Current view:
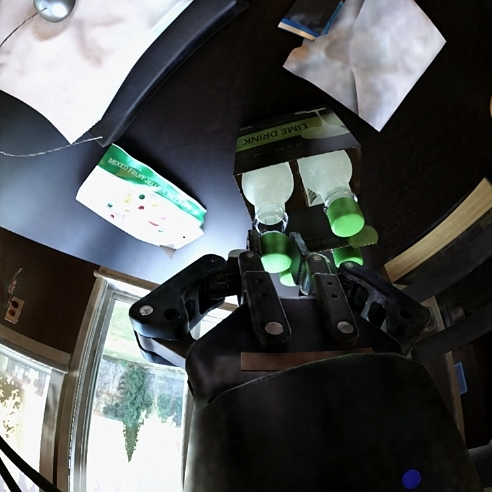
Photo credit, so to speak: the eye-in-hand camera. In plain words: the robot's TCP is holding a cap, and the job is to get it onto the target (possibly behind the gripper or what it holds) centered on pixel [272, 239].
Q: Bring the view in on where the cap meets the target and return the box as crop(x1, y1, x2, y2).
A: crop(230, 210, 330, 310)
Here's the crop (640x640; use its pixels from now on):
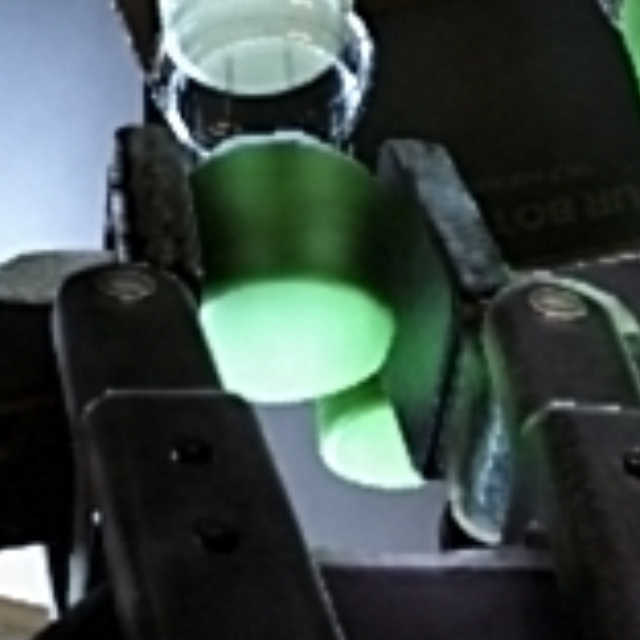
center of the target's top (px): [271, 190]
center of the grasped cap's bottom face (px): [274, 212]
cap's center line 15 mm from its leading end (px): [282, 322]
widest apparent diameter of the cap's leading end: 227 px
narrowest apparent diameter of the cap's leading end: 142 px
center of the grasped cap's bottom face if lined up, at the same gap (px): [274, 226]
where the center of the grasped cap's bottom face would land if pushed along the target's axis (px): [272, 175]
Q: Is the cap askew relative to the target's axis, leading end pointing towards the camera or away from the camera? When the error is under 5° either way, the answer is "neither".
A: neither
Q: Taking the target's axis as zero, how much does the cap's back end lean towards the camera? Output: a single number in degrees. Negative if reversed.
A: -1
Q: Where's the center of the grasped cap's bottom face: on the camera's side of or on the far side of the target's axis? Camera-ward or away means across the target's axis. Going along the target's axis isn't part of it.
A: camera's side
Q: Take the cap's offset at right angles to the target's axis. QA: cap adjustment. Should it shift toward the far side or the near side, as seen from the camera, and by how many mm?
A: Far side, 2.5 mm
